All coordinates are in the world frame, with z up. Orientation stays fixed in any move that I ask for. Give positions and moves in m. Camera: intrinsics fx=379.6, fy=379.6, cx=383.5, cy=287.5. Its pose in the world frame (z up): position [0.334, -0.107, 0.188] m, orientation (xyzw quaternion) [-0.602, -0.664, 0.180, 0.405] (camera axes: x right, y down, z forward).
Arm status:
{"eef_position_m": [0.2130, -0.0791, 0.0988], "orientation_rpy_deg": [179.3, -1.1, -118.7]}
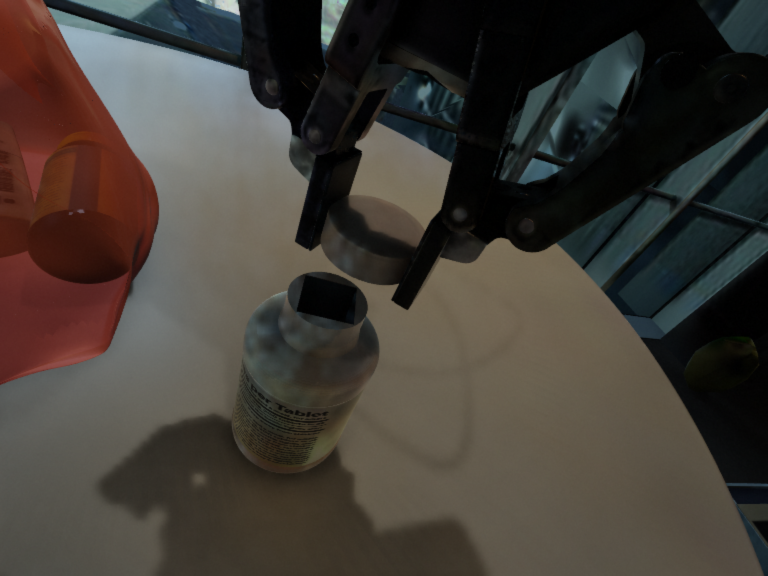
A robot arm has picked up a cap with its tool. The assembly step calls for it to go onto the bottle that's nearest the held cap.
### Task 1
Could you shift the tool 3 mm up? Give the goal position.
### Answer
[0.2130, -0.0791, 0.1018]

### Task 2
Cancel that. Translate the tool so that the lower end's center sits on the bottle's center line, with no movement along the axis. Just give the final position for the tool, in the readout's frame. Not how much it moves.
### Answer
[0.2291, -0.0910, 0.0988]
